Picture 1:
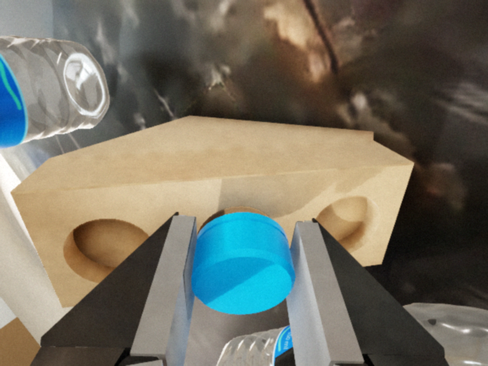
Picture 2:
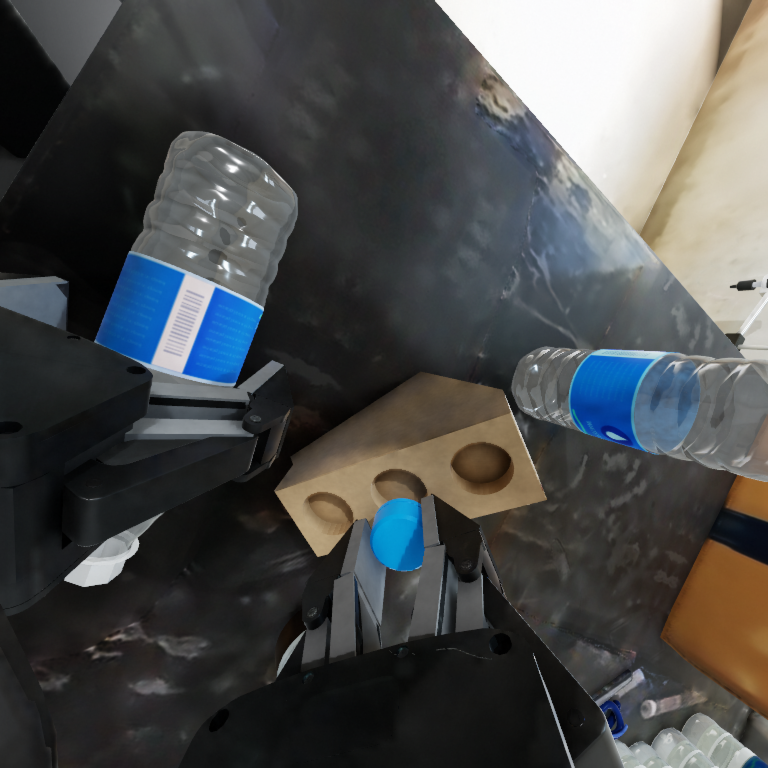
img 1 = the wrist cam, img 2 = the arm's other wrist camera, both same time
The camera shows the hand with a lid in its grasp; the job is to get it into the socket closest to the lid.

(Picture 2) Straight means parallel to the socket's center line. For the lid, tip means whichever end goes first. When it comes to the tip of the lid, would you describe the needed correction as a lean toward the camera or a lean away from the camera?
Toward
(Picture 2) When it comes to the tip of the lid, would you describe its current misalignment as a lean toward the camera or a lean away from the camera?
Away
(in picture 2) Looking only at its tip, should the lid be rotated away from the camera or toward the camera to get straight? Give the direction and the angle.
Toward the camera, 10°
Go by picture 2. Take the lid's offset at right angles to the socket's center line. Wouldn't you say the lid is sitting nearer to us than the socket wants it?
No
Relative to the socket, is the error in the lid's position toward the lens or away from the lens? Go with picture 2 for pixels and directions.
Away from the lens
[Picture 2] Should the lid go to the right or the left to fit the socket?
It should go to the left.
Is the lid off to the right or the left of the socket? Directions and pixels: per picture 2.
It's off to the right.
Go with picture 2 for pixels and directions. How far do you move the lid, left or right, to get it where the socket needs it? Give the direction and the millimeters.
5.5 mm left
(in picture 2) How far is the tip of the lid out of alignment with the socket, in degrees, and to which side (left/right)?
2 degrees, left
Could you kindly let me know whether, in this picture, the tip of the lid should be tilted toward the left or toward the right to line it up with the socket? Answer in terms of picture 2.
The tip should be tilted toward the right.
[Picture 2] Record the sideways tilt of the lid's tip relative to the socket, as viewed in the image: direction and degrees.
Left, 2°
